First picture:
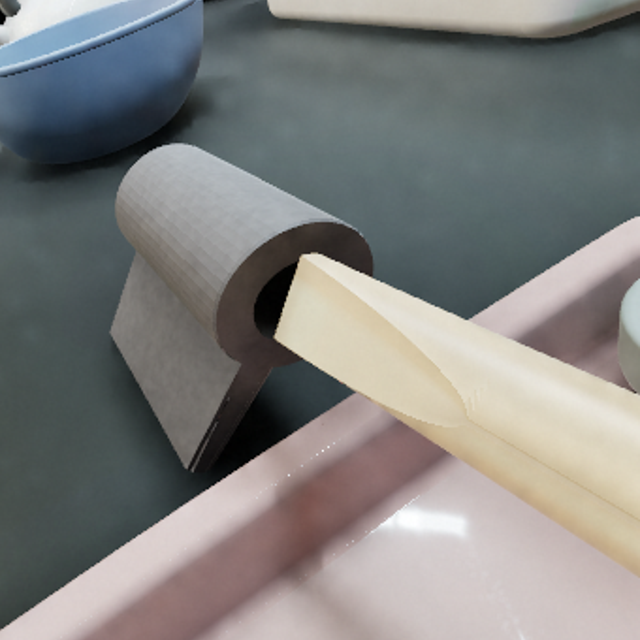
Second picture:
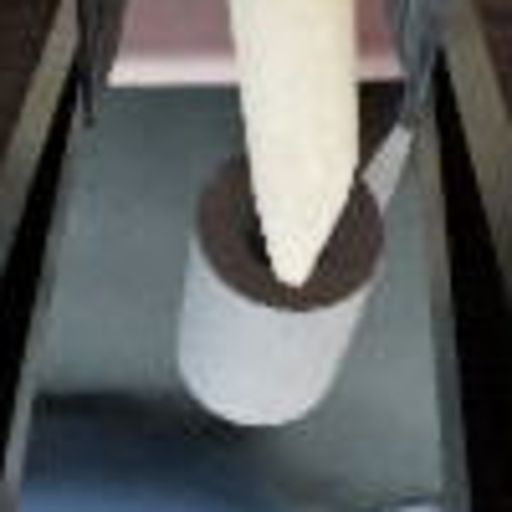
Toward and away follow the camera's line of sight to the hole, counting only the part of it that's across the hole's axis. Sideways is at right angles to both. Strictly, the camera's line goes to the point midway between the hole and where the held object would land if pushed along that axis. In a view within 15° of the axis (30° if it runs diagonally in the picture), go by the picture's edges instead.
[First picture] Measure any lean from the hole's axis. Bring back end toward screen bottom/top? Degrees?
Toward screen bottom, 8°
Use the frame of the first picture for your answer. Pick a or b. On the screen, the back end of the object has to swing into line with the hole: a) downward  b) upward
a
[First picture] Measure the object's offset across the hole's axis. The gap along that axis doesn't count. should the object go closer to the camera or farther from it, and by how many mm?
farther from the camera, 4.3 mm
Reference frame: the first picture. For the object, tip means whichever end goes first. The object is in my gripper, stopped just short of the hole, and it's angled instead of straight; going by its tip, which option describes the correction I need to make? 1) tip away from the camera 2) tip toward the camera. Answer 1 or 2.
1
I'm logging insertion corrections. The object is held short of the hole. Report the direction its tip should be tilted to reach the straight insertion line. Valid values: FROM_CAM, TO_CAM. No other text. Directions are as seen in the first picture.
FROM_CAM
